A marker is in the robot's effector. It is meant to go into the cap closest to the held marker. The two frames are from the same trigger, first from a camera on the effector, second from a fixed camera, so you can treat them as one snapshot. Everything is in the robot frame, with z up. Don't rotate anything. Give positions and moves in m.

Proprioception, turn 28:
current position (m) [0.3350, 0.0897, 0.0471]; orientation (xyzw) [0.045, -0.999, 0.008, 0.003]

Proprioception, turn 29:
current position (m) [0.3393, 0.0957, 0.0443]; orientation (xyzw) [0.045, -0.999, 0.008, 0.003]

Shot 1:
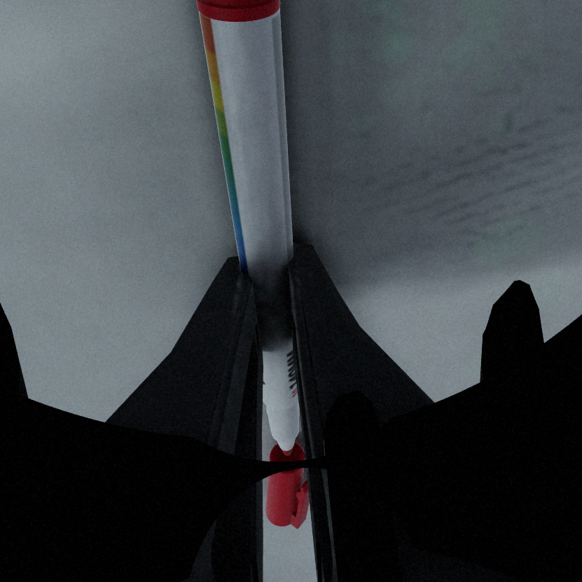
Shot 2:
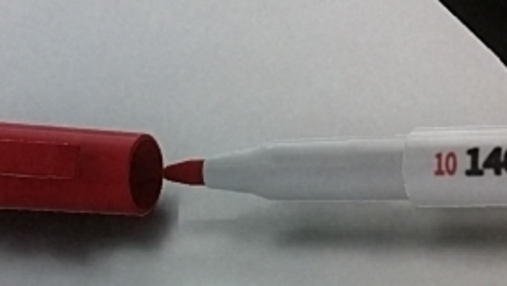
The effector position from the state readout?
[0.3393, 0.0957, 0.0443]
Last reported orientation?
[0.045, -0.999, 0.008, 0.003]
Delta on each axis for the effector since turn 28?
[0.0043, 0.0060, -0.0028]
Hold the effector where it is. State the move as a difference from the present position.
[0.0000, 0.0000, 0.0000]
